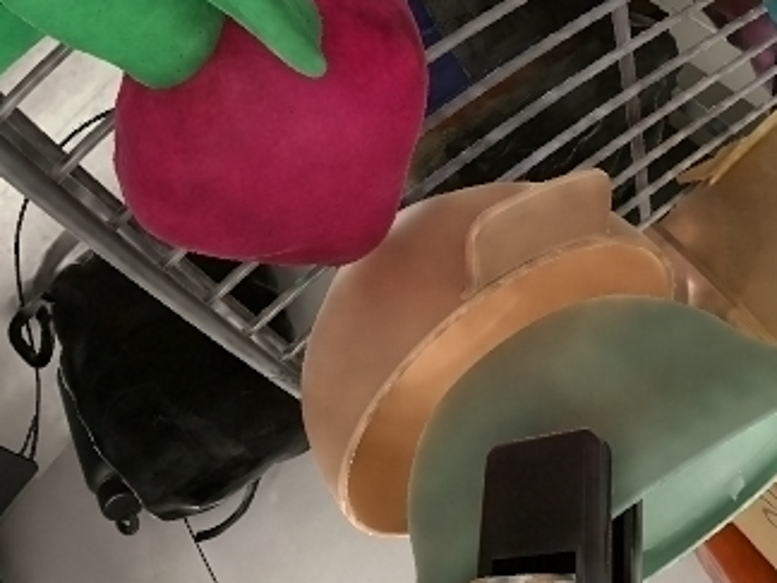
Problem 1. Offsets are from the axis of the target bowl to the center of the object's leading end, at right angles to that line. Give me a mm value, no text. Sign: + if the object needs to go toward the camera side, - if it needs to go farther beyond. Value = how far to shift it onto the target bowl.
-11.2
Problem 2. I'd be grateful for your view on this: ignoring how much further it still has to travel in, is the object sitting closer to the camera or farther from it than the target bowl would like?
closer
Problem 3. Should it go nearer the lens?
No
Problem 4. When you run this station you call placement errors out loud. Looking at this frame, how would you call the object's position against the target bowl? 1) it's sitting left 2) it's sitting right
2
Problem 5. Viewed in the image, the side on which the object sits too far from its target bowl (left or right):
Right
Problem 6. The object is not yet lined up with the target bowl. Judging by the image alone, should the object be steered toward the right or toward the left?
Toward the left
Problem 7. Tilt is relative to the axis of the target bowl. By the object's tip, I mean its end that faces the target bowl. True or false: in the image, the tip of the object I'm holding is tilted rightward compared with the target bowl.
True
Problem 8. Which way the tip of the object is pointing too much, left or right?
It points too much to the right.
